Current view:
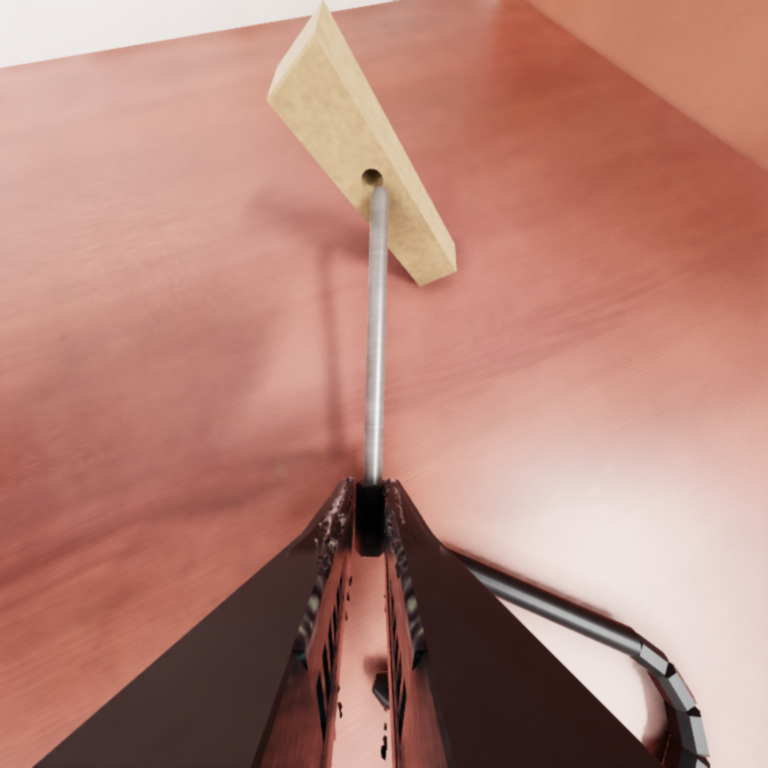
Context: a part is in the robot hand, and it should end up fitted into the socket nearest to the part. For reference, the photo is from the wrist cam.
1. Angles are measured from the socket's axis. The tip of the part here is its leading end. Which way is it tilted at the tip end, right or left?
left
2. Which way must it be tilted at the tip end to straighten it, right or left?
right
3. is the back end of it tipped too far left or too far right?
right
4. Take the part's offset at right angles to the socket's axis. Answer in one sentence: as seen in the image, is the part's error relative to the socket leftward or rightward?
Its error is rightward.
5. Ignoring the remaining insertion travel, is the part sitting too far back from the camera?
Yes.
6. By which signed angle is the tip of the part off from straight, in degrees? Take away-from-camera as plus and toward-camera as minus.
-16.1°
